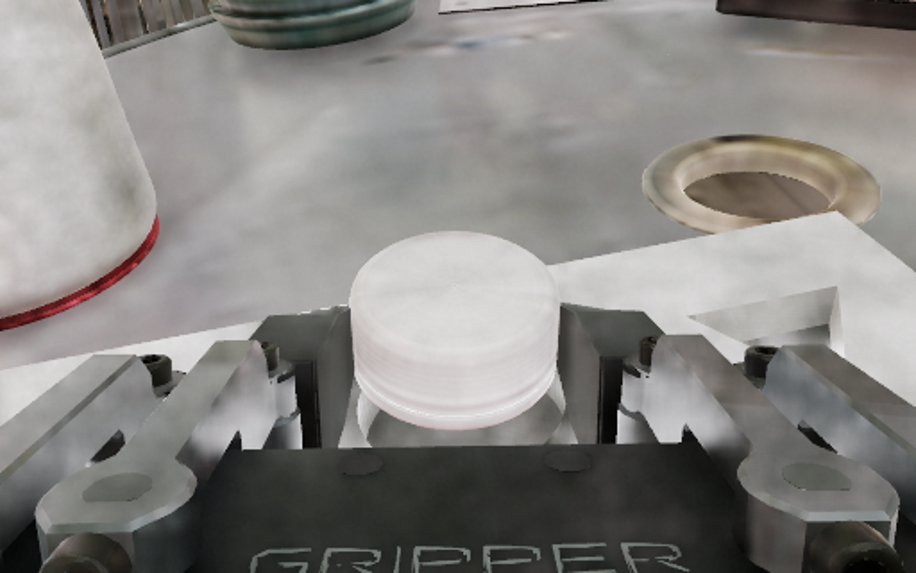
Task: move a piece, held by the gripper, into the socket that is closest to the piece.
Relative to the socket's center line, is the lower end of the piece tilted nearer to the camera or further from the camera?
further
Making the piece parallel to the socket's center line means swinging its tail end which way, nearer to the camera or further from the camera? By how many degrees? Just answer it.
further, 4 degrees
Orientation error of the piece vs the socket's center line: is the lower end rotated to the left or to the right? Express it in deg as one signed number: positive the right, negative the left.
-5
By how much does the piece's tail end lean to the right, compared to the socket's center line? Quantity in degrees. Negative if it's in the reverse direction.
+5
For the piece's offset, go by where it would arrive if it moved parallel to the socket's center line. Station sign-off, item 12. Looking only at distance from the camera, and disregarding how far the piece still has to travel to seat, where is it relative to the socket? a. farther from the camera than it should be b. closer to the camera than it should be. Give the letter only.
a
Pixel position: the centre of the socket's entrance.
(460, 396)
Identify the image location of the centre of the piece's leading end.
(454, 354)
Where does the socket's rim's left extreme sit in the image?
(357, 409)
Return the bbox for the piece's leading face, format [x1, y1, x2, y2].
[352, 291, 556, 432]
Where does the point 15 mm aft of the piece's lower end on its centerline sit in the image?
(454, 299)
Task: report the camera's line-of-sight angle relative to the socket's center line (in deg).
47 degrees
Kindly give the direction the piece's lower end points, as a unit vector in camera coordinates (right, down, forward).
[0.00, 0.78, 0.62]
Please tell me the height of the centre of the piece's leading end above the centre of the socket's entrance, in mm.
6 mm
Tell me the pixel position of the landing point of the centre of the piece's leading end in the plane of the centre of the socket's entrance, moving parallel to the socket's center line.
(457, 377)
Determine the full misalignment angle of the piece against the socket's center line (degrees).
7 degrees
